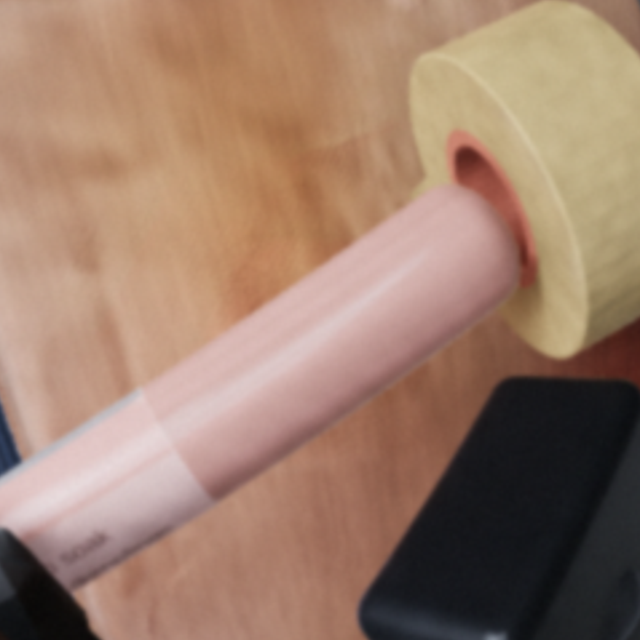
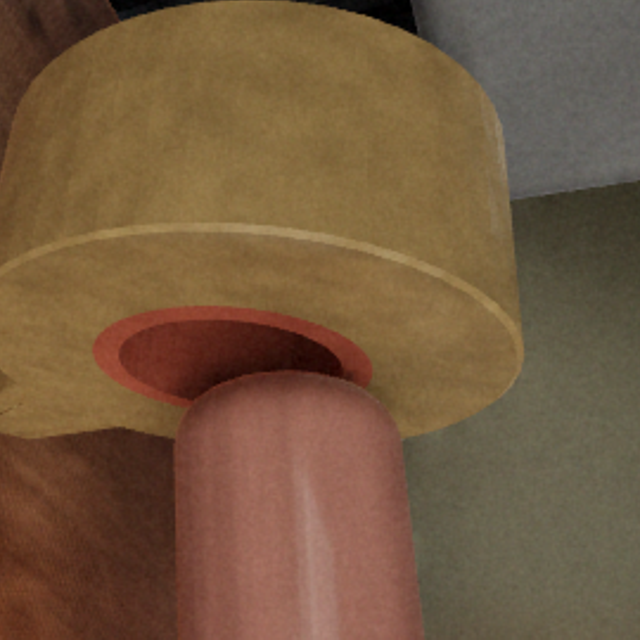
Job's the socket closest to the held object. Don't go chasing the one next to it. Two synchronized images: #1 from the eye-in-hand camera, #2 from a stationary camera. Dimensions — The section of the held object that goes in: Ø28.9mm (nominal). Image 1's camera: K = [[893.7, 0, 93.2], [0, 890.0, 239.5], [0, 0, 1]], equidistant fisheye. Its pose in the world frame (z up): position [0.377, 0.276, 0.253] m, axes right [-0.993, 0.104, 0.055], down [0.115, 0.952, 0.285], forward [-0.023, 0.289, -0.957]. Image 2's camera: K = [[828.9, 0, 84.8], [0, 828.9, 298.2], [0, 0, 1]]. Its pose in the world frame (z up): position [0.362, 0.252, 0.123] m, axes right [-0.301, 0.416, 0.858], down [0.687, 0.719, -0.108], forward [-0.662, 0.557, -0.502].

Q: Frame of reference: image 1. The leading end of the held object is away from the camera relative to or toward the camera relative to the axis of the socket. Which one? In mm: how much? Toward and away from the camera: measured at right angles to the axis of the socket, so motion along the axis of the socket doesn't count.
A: toward, 6.9 mm
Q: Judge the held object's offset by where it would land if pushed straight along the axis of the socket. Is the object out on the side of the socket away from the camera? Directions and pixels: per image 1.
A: No
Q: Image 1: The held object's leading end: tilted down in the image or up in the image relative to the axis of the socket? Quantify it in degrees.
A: up, 9°
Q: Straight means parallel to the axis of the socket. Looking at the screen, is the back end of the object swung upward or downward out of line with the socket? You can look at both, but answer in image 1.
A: downward
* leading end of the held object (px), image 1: [497, 222]
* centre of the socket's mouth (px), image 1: [489, 209]
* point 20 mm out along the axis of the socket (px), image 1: [413, 248]
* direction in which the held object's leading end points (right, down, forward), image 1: [0.82, -0.56, -0.06]
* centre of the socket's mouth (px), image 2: [227, 368]
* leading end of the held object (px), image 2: [280, 379]
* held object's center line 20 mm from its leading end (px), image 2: [290, 532]
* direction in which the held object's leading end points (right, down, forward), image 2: [0.02, -0.93, 0.35]
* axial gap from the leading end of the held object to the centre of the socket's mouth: 2.2 mm
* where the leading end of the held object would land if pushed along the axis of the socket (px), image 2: [280, 364]
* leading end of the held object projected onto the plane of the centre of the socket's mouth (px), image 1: [506, 218]
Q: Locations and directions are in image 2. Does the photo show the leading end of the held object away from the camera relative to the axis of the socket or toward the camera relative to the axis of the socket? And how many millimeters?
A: toward, 2.7 mm
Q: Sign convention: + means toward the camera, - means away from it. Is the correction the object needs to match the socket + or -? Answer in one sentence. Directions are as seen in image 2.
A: The correction is -.
